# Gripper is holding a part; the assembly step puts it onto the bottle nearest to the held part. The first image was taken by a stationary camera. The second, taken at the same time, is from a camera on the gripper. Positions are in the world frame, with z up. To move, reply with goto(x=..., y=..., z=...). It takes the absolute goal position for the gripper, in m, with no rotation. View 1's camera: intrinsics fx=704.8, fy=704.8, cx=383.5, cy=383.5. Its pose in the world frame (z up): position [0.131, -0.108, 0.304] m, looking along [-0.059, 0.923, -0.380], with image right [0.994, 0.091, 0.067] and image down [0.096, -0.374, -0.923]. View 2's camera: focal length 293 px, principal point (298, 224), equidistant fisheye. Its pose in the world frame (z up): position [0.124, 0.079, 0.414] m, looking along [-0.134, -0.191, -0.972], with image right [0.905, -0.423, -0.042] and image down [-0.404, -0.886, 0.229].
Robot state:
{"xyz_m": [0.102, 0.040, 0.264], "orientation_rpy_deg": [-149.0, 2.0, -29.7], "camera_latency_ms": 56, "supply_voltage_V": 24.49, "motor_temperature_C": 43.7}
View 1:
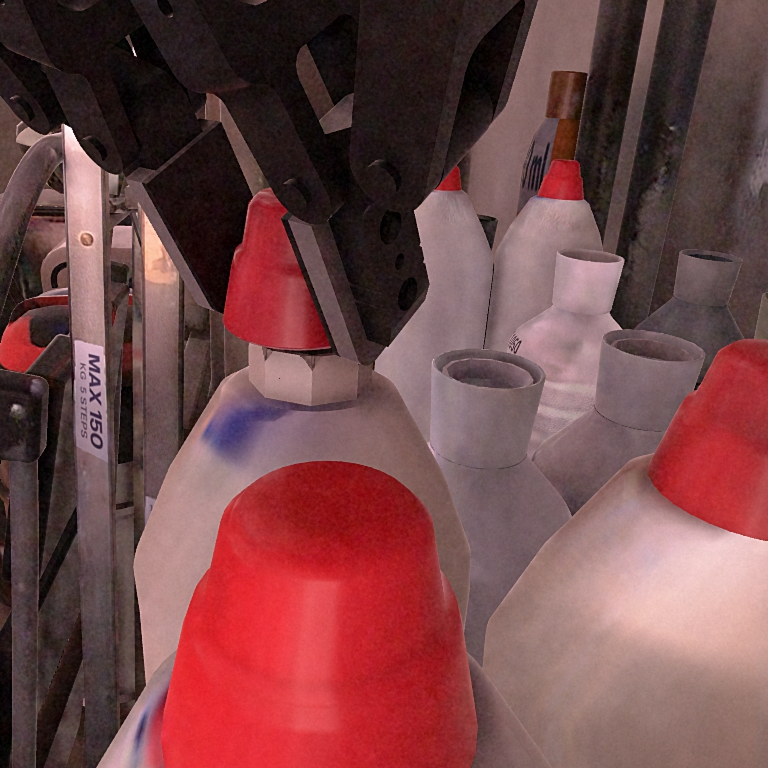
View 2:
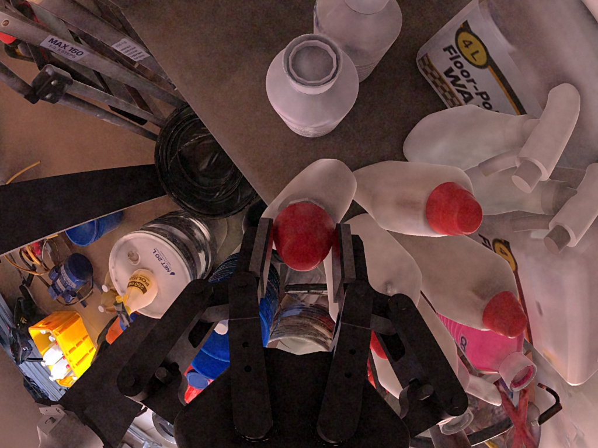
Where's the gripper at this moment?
[0.102, 0.040, 0.264]
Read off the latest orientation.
[-149.0, 2.0, -29.7]
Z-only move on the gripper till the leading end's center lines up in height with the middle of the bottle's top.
goto(x=0.102, y=0.040, z=0.259)
